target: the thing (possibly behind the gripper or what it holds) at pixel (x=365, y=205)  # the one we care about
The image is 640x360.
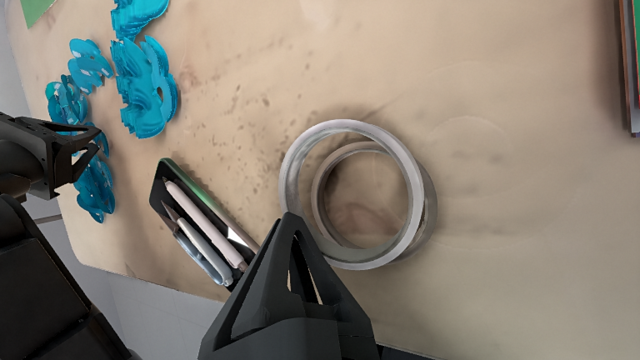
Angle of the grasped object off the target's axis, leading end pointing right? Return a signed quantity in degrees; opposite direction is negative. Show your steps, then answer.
Leading end at (347, 192)
10 mm back along its center line: (342, 195)
If it were straight, that would be at (342, 195)
The difference has a component of 0.1 px left
At about 1.48 px/mm, that's 0.1 / 1.48 = 0.1 mm
Its tail end leans asin(0.1 / 10) = 1° that way, so its leading end points right
So: 1

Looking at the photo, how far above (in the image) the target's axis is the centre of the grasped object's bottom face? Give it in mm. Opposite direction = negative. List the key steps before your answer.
Leading end at (347, 192), target at (365, 205)
Gap along the axis ≈ 5.8 mm
Pushed straight on, it lands at (350, 190)
Its miss has a component of 13.1 px toward the top of the picture
Scale that way ≈ 1.4 px/mm
Offset = 13.1 / 1.4 = 9.4 mm
So: 9.4
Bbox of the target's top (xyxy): [311, 141, 437, 265]
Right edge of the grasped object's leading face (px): (423, 201)
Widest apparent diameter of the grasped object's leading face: 140 px
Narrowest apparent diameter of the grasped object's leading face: 128 px
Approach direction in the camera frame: [0.47, -0.16, 0.87]
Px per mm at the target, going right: 1.4
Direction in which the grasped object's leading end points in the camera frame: [0.48, -0.15, 0.87]
